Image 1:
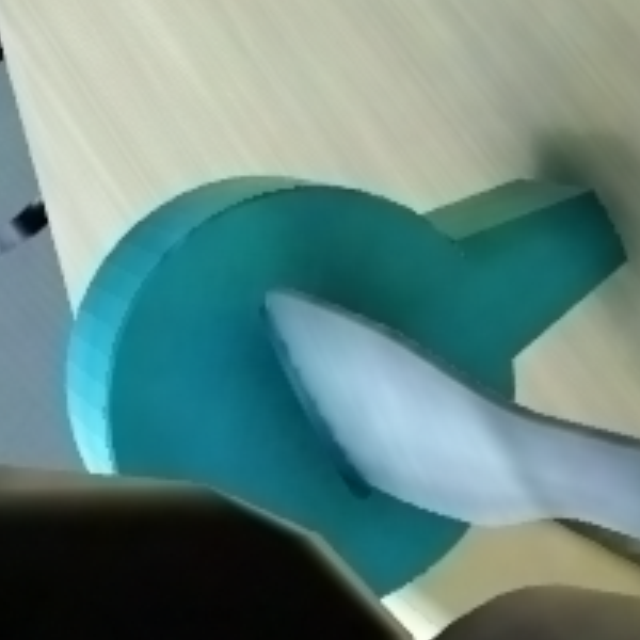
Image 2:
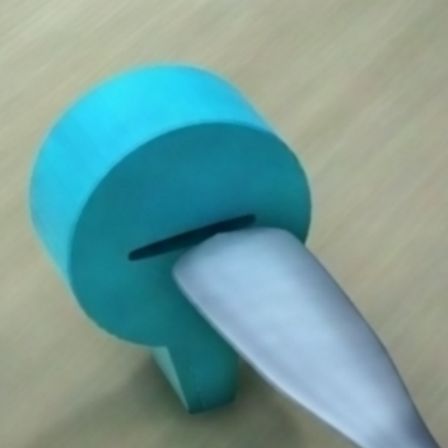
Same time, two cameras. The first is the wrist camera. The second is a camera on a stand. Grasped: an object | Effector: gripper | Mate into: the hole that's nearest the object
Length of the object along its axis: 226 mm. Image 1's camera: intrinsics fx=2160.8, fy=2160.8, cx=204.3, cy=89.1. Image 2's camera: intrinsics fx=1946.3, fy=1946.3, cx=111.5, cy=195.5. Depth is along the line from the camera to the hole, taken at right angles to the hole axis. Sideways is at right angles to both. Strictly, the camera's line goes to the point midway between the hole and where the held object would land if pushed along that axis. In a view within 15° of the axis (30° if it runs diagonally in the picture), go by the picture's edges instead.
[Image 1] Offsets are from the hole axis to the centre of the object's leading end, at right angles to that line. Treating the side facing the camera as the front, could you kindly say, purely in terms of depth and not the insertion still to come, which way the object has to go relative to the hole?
Toward the back
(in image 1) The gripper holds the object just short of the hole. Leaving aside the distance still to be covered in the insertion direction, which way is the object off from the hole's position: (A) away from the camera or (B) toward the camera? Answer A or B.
B
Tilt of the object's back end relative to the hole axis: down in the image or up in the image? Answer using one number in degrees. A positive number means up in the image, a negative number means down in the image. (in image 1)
+3.2
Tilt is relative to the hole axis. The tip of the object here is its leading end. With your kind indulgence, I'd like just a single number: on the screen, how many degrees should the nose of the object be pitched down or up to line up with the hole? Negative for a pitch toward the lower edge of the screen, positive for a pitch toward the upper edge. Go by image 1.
+3.2°
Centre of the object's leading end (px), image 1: [304, 378]
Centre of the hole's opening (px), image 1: [316, 401]
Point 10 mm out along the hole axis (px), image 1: [346, 417]
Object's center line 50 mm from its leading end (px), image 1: [498, 436]
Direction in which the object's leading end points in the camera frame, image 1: [-0.27, 0.04, 0.96]
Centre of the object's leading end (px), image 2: [218, 237]
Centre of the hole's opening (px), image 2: [192, 237]
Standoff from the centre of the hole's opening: 2.9 mm
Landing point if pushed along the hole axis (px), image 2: [212, 228]
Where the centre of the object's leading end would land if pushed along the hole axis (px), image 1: [295, 374]
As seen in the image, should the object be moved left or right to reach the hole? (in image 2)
Left
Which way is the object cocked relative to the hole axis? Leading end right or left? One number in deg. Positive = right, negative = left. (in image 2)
-0.9
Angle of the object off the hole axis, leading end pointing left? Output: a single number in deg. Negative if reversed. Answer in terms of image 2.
+0.9
